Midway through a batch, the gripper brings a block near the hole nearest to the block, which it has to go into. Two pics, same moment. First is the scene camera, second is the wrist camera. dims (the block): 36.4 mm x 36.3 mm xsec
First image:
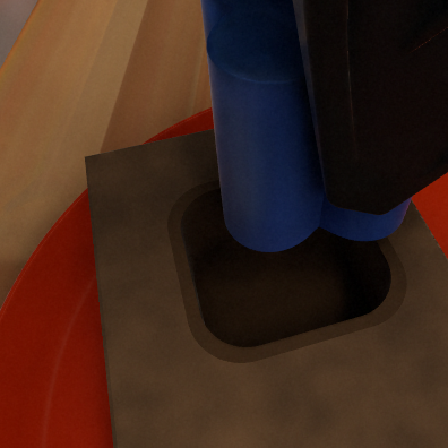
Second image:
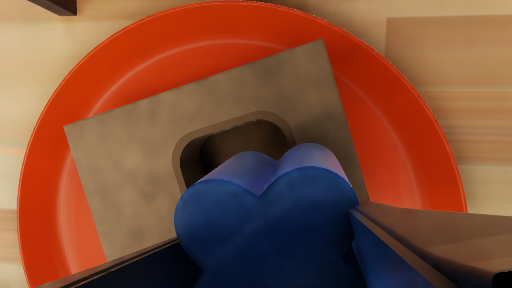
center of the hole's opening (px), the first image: [281, 246]
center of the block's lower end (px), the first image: [306, 174]
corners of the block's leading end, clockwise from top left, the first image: [213, 122], [368, 108], [417, 236], [227, 258]
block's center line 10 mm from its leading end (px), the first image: [309, 140]
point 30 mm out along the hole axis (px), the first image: [280, 139]
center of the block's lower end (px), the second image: [283, 204]
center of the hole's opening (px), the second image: [240, 182]
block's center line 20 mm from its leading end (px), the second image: [278, 228]
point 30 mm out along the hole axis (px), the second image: [217, 207]
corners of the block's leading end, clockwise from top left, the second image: [217, 154], [336, 138], [351, 256], [235, 265]
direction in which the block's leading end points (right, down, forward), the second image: [0.15, -0.11, 0.98]
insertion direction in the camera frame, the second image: [0.15, -0.08, 0.99]
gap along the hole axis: 0.54 cm
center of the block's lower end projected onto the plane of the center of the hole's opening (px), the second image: [284, 200]
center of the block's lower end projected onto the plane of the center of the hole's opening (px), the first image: [305, 190]

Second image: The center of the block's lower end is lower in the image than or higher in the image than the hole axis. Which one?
lower

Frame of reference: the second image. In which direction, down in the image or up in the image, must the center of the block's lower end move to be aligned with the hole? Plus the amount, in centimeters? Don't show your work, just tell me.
0.53 cm up

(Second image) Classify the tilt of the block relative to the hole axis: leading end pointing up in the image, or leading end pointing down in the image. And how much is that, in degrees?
2° up

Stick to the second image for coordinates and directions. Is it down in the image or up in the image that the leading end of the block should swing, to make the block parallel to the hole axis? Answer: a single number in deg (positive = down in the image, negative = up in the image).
2

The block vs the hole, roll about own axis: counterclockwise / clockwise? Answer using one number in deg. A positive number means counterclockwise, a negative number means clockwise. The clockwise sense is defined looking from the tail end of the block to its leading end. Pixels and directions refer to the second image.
-9

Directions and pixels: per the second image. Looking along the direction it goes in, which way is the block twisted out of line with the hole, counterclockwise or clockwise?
It's twisted 9° clockwise out of line.

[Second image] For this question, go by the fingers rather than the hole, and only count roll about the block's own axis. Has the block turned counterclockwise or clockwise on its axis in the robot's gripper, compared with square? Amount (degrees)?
6° clockwise

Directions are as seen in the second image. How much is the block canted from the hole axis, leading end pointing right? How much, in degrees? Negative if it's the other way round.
0

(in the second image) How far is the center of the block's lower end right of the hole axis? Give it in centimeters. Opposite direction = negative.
1.44
